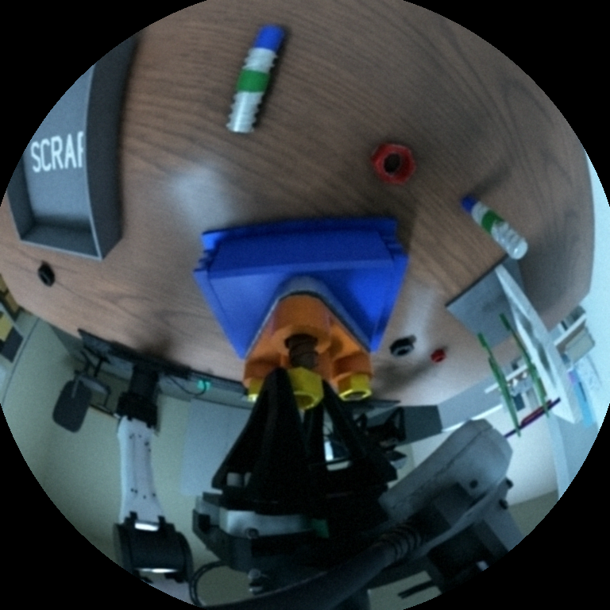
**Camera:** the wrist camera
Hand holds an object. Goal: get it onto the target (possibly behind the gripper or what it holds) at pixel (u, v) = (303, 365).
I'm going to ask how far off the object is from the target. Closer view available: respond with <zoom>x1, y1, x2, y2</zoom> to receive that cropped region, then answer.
<zoom>220, 330, 320, 430</zoom>
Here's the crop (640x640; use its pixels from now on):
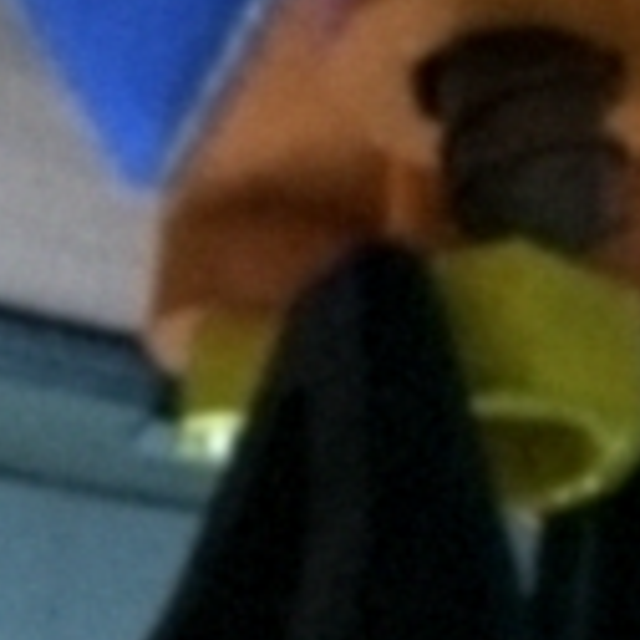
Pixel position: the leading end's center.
(481, 323)
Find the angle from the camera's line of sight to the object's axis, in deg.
61.2°
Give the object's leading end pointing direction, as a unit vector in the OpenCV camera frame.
[-0.08, -0.66, 0.74]
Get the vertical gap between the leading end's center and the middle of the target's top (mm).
7.6 mm
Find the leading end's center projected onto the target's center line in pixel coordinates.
(537, 298)
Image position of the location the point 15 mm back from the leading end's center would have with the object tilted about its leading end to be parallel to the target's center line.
(483, 460)
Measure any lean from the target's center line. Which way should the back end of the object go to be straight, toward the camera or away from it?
Away from the camera, by 6.3°.
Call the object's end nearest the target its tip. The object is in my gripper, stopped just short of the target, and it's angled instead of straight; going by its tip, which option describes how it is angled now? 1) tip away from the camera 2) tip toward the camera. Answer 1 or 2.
1
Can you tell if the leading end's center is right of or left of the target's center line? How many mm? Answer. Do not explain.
Left, 5.6 mm
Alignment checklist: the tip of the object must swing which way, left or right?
right
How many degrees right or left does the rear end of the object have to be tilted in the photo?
2.6° left.
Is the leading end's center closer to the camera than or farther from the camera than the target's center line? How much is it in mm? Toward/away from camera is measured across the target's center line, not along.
Farther, 6.1 mm
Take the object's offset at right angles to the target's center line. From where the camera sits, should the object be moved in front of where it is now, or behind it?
in front
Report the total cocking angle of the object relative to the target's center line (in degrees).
6.8°
